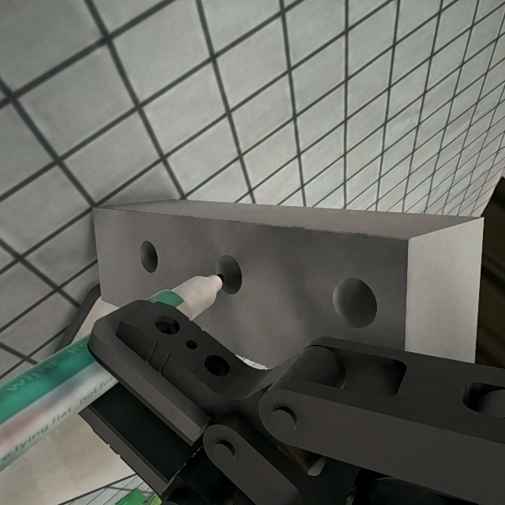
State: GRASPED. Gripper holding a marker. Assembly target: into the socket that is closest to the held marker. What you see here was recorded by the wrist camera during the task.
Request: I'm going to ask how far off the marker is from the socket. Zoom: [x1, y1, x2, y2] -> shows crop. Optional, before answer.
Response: [120, 210, 260, 350]
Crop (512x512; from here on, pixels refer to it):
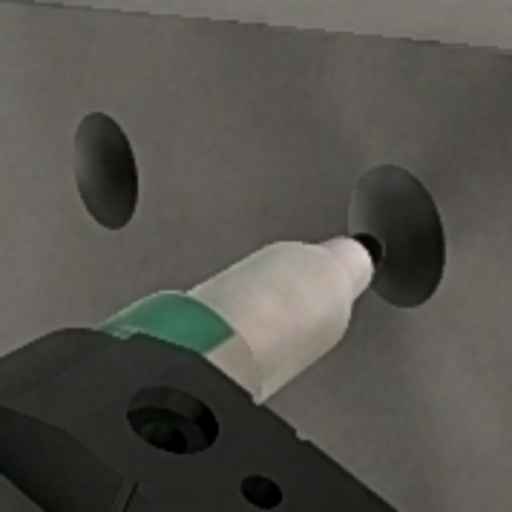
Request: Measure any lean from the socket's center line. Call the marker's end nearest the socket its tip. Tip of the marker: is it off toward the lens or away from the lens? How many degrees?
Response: Away from the lens, 17°
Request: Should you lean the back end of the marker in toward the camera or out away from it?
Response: away
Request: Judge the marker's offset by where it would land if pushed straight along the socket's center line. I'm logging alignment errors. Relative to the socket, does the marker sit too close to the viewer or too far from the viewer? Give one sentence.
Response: It sits too far from the viewer.
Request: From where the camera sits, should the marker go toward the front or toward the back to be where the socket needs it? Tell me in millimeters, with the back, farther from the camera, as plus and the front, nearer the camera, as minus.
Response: -2.3 mm
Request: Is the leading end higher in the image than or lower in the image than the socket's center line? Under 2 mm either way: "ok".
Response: ok
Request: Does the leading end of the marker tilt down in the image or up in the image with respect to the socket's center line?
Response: Up
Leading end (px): (379, 242)
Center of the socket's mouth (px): (395, 236)
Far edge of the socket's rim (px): (351, 247)
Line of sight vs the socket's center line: 50°
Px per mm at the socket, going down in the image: 9.4
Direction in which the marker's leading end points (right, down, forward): [0.44, -0.29, 0.85]
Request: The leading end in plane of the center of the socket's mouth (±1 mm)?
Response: Yes
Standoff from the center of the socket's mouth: 0.4 mm
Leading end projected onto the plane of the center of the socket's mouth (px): (382, 242)
